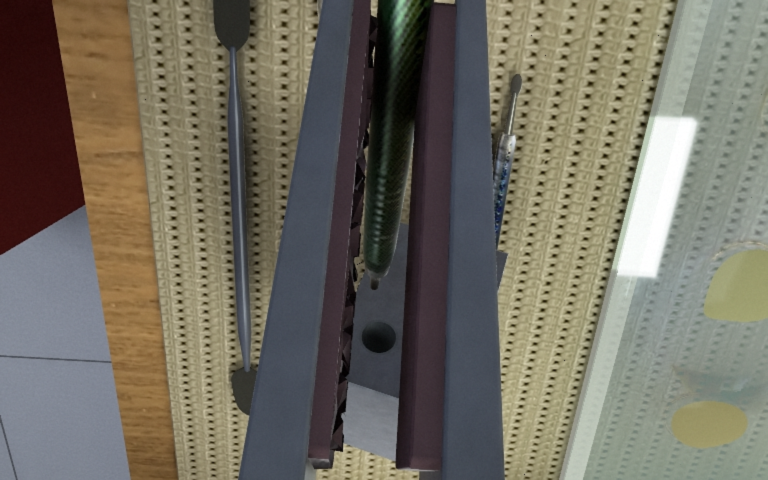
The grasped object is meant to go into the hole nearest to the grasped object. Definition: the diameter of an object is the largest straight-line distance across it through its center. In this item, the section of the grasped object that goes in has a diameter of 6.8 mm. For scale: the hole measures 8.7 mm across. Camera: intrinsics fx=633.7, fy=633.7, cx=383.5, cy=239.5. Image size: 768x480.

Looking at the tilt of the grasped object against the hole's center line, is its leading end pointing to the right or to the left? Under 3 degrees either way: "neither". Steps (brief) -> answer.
Leading end at (374, 287)
50 mm back along its center line: (390, 121)
If it were straight, that would be at (384, 118)
The difference has a component of 6.2 px to the right
At about 6.6 px/mm, that's 6.2 / 6.6 = 0.9 mm
Its tail end leans asin(0.9 / 50) = 1° that way, so its leading end points to the left
So: neither
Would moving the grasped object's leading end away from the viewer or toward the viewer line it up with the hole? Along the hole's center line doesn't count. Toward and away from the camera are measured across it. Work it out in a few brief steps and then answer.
Leading end at (374, 287), hole at (378, 337)
Gap along the axis ≈ 25.4 mm
Pushed straight in, it lands at (371, 340)
Its miss has a component of 3.5 px toward the viewer
Scale that way ≈ 3.63 px/mm
Offset = 3.5 / 3.63 = 1.0 mm
So: Away
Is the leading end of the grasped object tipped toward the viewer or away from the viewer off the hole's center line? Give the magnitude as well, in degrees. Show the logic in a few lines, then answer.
Leading end at (374, 287)
50 mm back along its center line: (390, 121)
If it were straight, that would be at (384, 118)
The difference has a component of 2.8 px toward the viewer
At about 4.66 px/mm, that's 2.8 / 4.66 = 0.6 mm
Its tail end leans asin(0.6 / 50) = 1° that way, so its leading end points away from the viewer
So: 1 degree away
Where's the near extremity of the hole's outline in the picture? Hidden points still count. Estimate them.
(377, 353)
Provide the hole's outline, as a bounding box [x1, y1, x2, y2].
[361, 321, 396, 353]
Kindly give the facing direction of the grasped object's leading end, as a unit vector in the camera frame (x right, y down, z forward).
[-0.06, 0.57, 0.82]
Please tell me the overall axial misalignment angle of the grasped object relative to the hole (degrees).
1
